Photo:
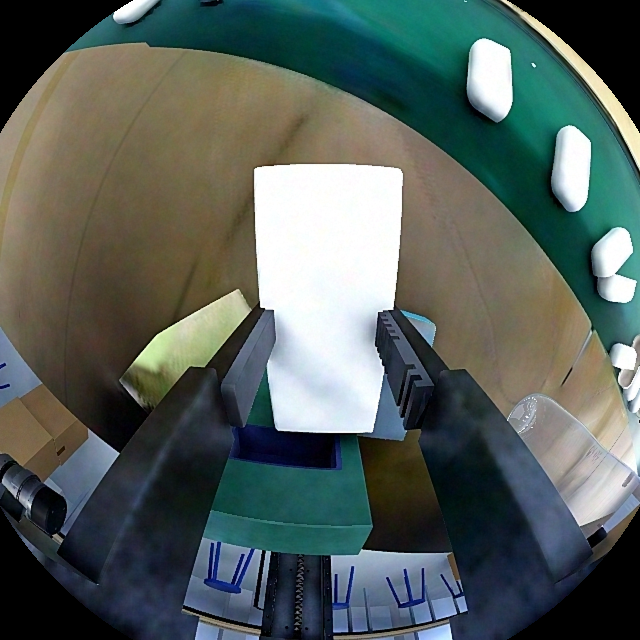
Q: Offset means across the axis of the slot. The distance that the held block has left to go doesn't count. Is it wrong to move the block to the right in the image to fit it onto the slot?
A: Yes

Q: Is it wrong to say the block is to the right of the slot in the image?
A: No

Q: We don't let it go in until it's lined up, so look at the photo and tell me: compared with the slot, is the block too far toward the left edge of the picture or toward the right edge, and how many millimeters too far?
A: Toward the right edge, 18.7 mm

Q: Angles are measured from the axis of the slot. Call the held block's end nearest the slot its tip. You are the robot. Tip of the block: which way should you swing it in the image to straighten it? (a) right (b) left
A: b

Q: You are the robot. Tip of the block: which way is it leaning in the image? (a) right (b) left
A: a

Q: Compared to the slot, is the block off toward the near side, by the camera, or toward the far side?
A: Toward the far side, 11.9 mm.

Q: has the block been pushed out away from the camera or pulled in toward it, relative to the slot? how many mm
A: pushed out away from the camera, 11.9 mm

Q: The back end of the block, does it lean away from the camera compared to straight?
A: No

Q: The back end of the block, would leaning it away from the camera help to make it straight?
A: Yes
